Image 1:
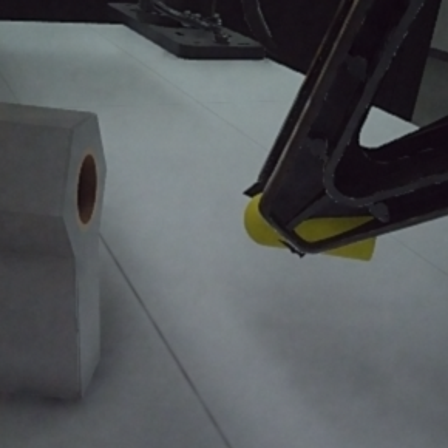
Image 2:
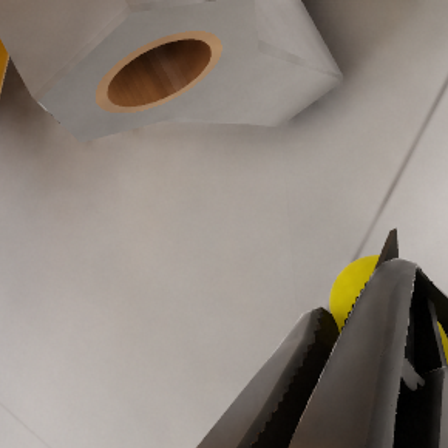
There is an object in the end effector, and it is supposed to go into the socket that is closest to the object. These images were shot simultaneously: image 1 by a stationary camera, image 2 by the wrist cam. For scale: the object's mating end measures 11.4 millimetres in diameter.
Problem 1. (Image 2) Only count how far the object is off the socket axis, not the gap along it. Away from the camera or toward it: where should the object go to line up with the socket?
Toward it
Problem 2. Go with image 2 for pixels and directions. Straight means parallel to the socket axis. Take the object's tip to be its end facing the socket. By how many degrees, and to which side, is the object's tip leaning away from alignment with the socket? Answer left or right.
6 degrees, right
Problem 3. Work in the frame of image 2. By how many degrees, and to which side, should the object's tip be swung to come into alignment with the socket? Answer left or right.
6 degrees, left
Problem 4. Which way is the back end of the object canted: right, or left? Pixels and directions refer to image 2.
It's canted left.
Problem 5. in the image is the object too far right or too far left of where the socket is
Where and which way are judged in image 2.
too far right
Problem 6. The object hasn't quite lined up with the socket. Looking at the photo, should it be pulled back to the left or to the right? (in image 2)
It should be pulled back to the left.
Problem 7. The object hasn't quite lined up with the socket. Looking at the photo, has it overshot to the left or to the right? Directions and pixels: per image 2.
It has overshot to the right.
